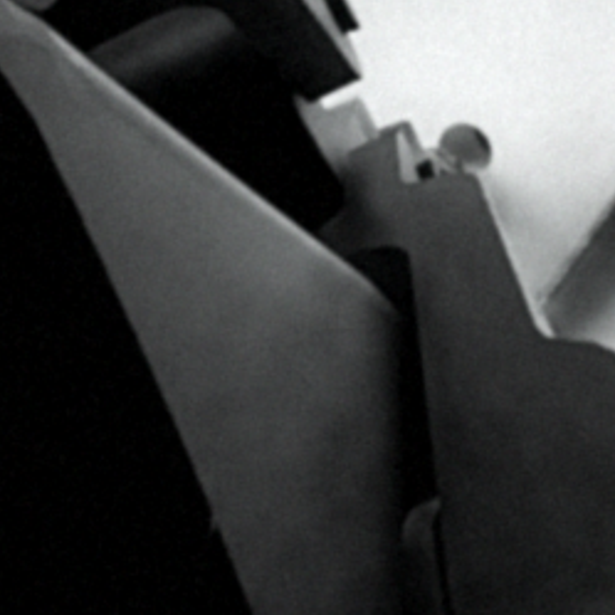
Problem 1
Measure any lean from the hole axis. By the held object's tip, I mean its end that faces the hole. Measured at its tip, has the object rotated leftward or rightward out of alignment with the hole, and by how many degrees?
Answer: Leftward, 10°

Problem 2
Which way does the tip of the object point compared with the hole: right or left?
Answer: Left

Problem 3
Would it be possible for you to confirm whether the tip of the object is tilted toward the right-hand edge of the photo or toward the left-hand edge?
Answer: It is tilted toward the left-hand edge.

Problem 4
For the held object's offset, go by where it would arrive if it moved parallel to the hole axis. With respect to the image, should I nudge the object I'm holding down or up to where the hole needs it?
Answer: up

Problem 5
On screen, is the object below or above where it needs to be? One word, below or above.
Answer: below

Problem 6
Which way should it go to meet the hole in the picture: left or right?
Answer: Right

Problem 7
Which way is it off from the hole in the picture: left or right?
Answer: Left
